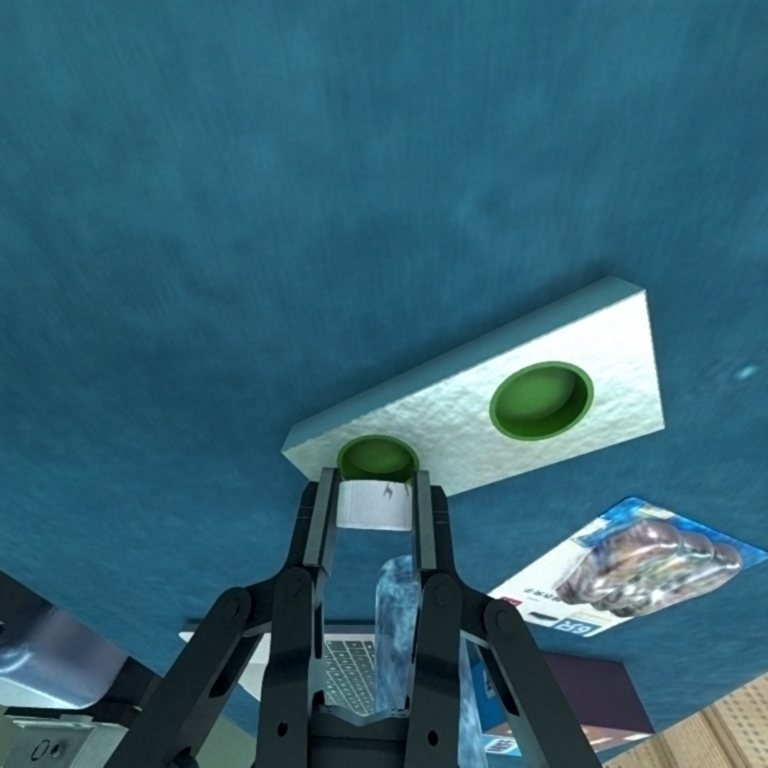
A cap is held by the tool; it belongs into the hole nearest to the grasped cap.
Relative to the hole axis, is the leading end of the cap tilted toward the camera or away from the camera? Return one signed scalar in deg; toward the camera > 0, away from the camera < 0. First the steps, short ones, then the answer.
If it were straight, the cap would be seen about 52° from end-on
It's seen about 83° from end-on
Its tail end leans 83 - 52 = 31° away from the camera, so its leading end points toward the camera
Final answer: 31
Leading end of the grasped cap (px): (375, 485)
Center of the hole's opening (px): (377, 465)
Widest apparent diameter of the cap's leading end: 73 px
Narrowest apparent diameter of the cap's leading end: 10 px
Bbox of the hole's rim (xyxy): [341, 438, 414, 489]
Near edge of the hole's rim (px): (380, 438)
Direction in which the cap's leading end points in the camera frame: [0.05, -0.90, 0.44]
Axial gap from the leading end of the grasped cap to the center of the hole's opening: 11.1 mm
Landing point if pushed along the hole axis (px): (377, 466)
